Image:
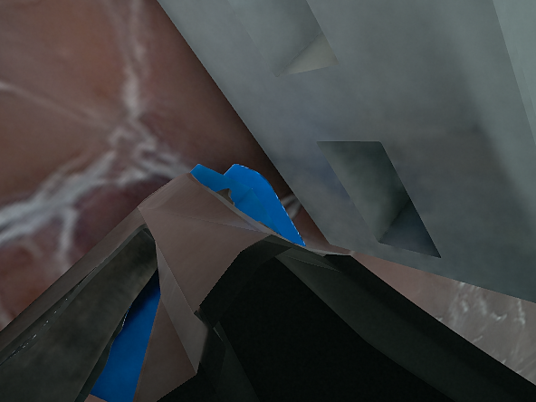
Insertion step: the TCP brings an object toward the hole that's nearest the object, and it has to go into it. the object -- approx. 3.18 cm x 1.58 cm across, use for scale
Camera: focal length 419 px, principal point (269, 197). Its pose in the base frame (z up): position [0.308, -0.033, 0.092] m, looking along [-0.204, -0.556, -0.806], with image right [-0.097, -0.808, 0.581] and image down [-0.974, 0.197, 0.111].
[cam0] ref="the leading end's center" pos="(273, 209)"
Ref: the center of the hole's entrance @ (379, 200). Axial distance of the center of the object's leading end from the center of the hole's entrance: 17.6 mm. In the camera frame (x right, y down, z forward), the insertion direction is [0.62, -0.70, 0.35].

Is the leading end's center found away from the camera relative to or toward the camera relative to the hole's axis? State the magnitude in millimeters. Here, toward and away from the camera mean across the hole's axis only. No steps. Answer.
toward, 1.2 mm

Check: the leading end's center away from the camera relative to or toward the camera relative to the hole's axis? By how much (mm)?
toward, 1.2 mm

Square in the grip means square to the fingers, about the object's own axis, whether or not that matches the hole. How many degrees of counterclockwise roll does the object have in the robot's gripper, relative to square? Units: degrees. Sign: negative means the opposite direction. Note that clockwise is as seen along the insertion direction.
-14.4

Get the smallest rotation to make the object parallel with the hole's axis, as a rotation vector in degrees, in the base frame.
[2, 1, -1]

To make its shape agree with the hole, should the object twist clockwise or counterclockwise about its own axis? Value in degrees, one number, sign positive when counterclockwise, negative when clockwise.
+15.1

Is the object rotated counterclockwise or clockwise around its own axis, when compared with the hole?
clockwise

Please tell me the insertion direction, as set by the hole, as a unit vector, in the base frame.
[0.55, -0.83, 0.00]

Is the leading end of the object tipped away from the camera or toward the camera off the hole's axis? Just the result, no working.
toward

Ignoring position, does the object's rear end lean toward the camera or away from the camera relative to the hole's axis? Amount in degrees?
away, 2.7 degrees
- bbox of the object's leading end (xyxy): [234, 163, 307, 249]
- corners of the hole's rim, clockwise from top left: (315, 141), (380, 141), (441, 258), (378, 242)
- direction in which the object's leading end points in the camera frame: [0.63, -0.71, 0.31]
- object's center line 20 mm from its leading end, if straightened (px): (208, 284)
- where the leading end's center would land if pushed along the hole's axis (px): (322, 152)
